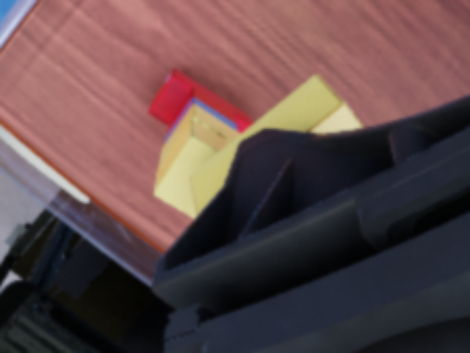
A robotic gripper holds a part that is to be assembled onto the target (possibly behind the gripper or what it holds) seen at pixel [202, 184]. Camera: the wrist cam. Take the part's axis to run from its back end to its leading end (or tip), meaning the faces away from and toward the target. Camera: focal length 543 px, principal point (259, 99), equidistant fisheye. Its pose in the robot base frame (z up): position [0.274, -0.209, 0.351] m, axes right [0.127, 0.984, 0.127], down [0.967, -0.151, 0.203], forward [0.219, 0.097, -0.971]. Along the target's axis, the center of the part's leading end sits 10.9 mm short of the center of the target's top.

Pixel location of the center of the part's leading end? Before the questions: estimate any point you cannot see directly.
(274, 150)

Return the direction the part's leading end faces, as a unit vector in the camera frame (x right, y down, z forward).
[-0.22, -0.37, 0.90]

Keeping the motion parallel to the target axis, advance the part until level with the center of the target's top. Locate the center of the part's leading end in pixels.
(270, 142)

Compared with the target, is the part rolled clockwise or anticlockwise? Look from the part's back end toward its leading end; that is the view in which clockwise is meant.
clockwise

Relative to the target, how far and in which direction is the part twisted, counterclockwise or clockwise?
It's twisted 17° clockwise.

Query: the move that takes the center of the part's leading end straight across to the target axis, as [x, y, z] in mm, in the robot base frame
[12.7, -29.0, 0.0]

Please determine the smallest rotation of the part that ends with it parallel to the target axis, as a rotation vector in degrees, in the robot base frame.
[4, -11, 0]

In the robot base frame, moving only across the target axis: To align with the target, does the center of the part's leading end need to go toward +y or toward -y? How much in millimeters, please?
29 mm -y

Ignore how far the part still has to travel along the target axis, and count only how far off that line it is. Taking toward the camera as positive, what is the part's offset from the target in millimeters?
10 mm

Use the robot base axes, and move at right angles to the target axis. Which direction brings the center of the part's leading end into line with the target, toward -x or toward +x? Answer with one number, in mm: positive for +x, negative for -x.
+13

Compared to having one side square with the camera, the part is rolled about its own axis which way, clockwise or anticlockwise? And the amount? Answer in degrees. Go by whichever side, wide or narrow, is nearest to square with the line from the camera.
12 degrees anticlockwise

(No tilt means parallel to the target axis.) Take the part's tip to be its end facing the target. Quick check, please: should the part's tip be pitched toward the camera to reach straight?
No

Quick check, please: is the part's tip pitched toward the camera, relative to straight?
Yes

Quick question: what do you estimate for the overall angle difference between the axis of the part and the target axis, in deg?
11
